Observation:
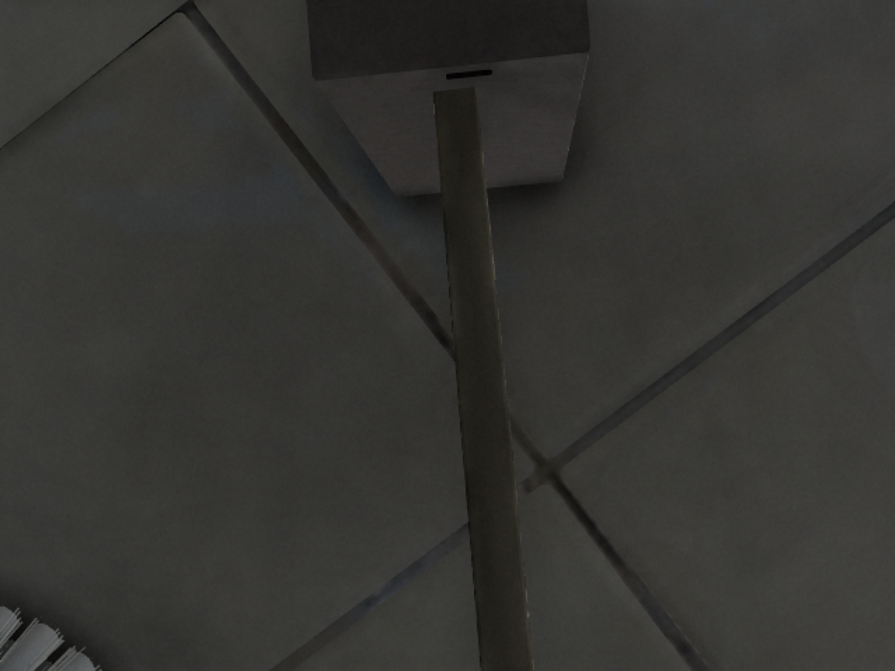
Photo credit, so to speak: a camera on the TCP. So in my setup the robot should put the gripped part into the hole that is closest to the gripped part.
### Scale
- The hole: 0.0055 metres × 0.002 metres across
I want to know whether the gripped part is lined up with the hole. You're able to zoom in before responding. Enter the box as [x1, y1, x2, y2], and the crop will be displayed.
[210, 0, 620, 410]
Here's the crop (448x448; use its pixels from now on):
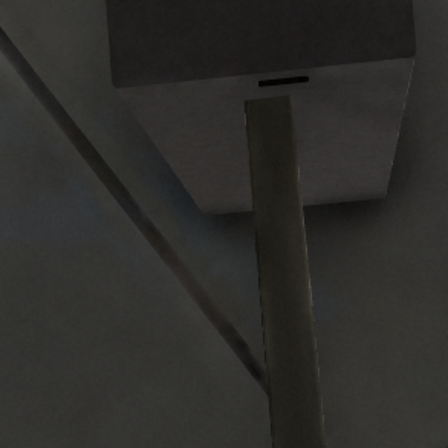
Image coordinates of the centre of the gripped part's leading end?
[267, 101]
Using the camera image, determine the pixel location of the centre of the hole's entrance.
[282, 81]
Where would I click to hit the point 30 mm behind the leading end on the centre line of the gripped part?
[293, 384]
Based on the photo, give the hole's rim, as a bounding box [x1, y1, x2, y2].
[256, 75, 309, 87]
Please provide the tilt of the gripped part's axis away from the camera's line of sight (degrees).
59°
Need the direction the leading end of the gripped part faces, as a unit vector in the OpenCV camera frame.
[-0.08, -0.95, 0.29]
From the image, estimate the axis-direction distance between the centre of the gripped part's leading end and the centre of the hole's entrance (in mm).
3 mm
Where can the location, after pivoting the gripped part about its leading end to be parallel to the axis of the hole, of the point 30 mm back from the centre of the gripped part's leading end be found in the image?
[291, 395]
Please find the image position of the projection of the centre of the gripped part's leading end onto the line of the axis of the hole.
[285, 112]
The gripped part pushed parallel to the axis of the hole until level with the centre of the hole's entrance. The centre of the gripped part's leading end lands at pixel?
[265, 69]
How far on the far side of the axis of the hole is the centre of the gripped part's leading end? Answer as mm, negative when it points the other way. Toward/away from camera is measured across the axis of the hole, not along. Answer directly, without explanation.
-4
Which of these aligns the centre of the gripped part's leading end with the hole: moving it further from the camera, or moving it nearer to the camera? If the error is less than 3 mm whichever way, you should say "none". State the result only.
Further
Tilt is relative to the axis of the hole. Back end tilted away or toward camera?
toward
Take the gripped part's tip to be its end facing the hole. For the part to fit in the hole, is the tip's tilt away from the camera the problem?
Yes
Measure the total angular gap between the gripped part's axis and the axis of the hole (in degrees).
14°
